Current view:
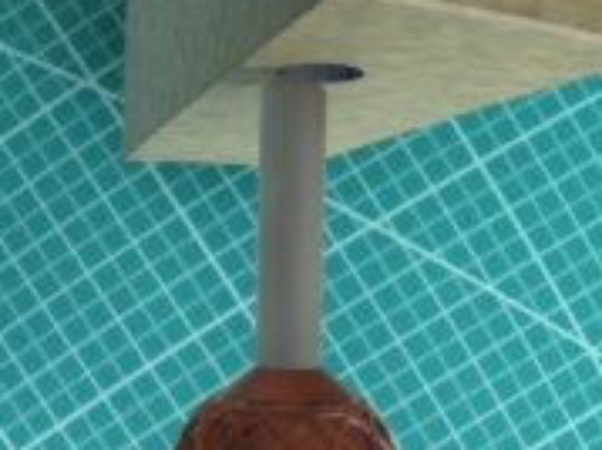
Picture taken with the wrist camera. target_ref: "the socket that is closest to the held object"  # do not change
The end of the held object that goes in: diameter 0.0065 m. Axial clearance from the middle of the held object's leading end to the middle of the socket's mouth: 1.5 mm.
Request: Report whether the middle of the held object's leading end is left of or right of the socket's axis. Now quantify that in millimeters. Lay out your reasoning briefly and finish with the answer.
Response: Leading end at [293, 82], socket at [319, 73]
Gap along the axis ≈ 1.5 mm
Pushed straight in, it lands at [293, 68]
Its miss has a component of 25.9 px left
Scale that way ≈ 10.09 px/mm
Offset = 25.9 / 10.09 = 2.6 mm
Final answer: Left, 2.6 mm
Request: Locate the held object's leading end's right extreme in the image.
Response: [327, 83]
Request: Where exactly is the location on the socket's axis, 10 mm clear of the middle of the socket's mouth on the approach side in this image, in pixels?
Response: [318, 168]
